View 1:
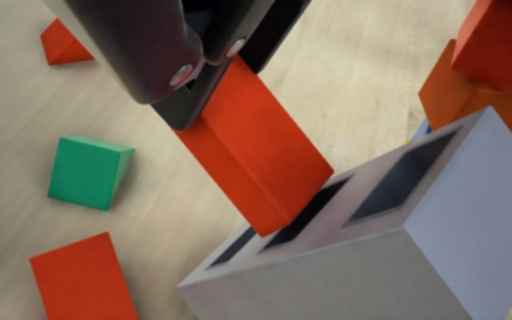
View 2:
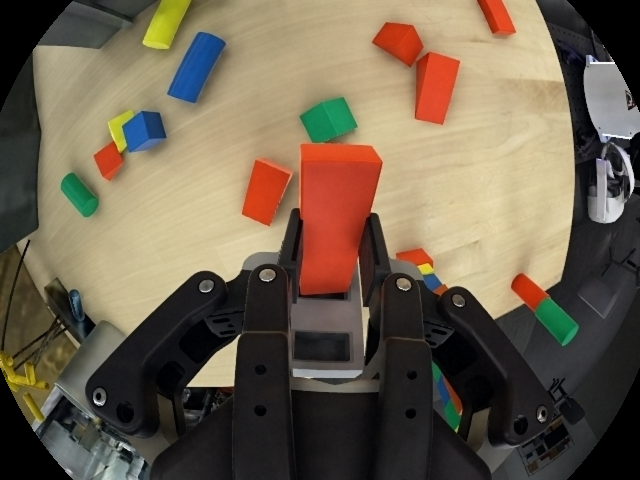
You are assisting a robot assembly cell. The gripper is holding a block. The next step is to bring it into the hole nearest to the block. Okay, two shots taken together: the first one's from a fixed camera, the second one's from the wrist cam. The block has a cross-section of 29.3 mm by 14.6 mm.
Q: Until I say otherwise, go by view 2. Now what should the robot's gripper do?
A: Turn the block 7.6° clockwise, as seen from its rear end. Then slide it straight in.
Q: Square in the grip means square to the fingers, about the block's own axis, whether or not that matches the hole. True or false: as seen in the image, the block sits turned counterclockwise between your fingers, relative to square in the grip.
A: True
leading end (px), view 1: [300, 204]
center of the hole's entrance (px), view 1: [307, 212]
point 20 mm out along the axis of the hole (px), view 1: [267, 161]
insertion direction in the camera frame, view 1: [0.61, 0.79, 0.06]
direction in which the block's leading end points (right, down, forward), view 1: [0.63, 0.77, 0.04]
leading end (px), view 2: [323, 284]
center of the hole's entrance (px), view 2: [323, 287]
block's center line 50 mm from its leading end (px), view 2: [331, 226]
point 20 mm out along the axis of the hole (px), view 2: [326, 269]
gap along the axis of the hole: 3.4 mm
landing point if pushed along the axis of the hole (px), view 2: [322, 286]
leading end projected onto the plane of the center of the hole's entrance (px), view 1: [306, 213]
